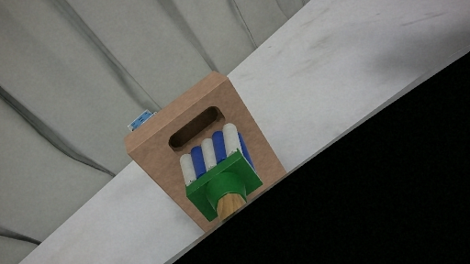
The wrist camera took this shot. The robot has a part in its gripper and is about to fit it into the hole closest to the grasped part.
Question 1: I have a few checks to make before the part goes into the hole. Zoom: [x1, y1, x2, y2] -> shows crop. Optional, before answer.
[130, 74, 320, 264]
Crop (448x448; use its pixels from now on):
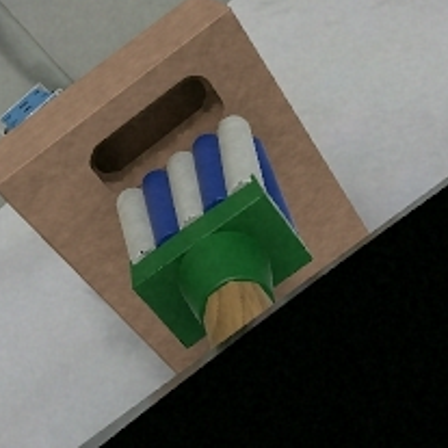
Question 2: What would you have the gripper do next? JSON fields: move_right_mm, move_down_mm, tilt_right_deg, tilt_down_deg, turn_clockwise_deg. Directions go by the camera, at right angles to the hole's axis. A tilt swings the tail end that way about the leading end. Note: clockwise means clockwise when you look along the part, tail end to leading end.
{"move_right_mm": -0.8, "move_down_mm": -2.5, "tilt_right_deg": 12, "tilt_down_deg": 2, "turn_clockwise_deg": 1}
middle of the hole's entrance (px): (158, 134)
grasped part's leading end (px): (190, 175)
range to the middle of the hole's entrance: 21.3 cm
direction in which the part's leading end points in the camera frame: [-0.20, -0.32, 0.93]
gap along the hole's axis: 26.4 mm
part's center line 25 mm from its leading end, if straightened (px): (224, 215)
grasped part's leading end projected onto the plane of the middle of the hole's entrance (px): (161, 141)
